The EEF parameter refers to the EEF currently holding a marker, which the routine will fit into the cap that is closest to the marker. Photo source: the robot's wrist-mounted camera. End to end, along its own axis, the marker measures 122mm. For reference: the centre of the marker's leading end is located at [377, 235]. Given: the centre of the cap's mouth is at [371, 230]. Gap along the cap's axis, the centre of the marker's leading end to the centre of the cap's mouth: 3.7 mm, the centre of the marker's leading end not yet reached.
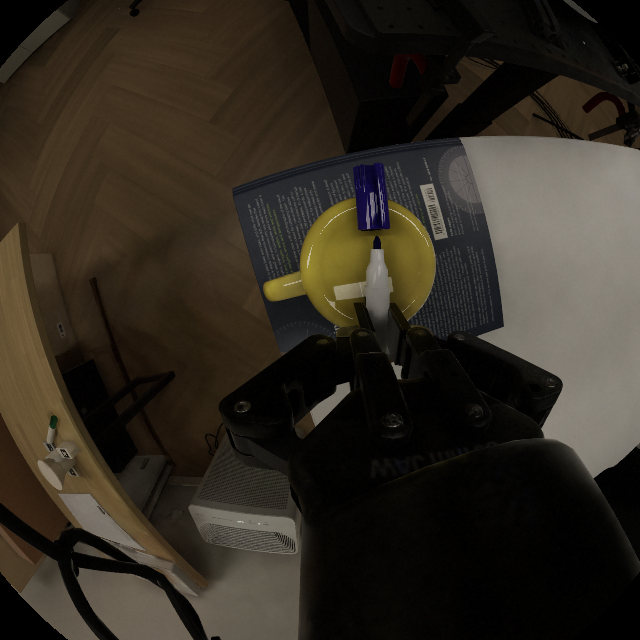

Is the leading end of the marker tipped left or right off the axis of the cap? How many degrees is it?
3° right

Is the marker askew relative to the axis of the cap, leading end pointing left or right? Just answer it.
right
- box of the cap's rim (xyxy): [360, 229, 383, 230]
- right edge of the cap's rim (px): [383, 229]
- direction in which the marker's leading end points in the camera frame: [-0.02, -0.97, -0.25]
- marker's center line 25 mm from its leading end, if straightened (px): [379, 279]
